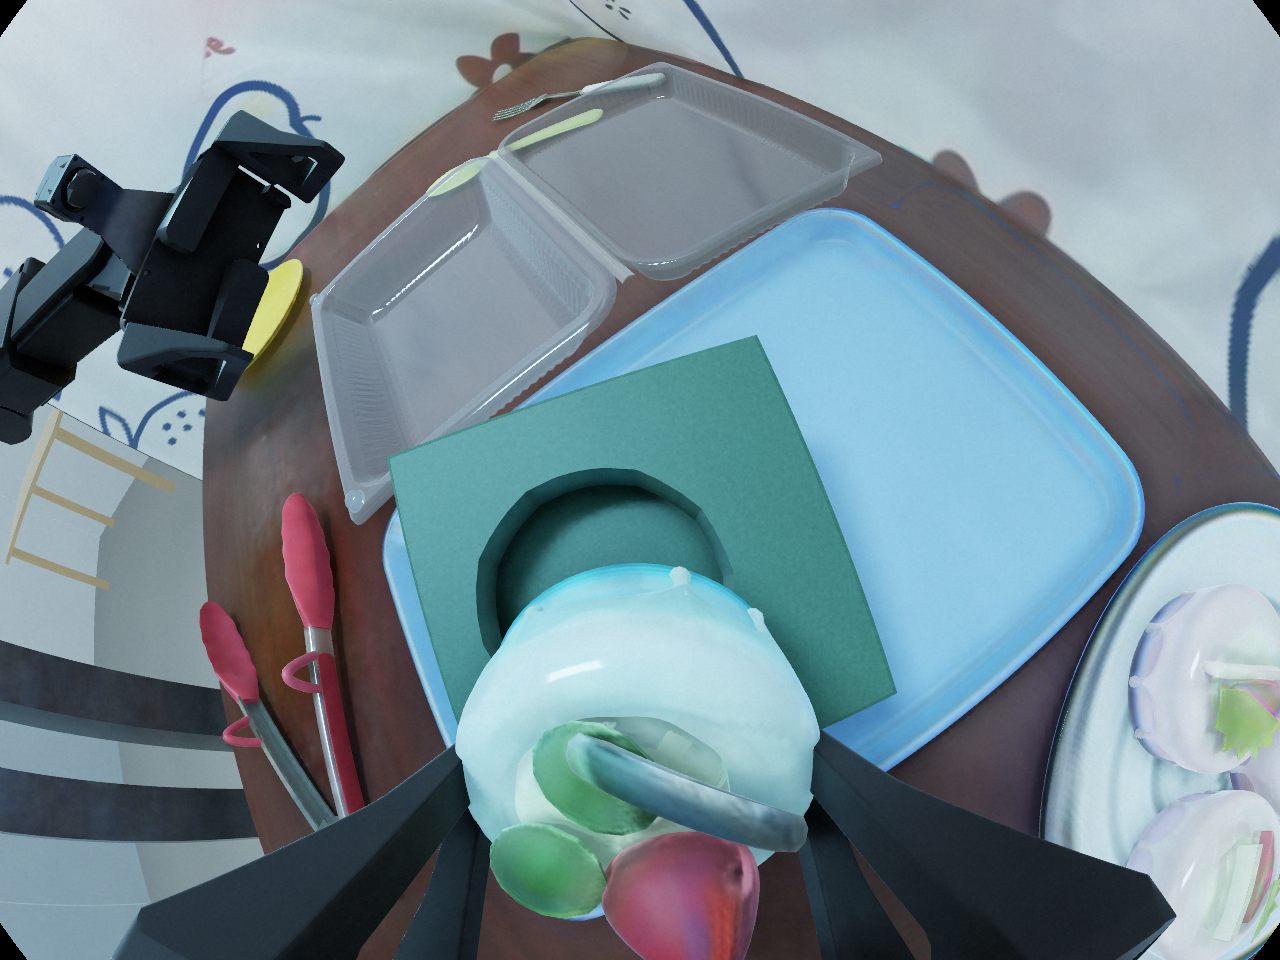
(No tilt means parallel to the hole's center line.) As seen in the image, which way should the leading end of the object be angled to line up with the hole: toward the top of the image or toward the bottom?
bottom

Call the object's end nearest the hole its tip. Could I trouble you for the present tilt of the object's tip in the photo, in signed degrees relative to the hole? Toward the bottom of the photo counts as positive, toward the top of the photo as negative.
-23°

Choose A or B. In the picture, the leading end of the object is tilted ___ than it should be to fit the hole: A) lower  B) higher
B

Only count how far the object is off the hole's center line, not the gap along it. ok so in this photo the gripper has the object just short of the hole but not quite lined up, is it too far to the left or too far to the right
too far to the right

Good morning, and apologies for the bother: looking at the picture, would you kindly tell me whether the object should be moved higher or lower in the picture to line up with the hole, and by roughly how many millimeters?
Higher, by 24.4 mm

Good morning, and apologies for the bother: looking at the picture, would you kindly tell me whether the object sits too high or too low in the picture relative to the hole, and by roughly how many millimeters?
Too low, by 24.4 mm
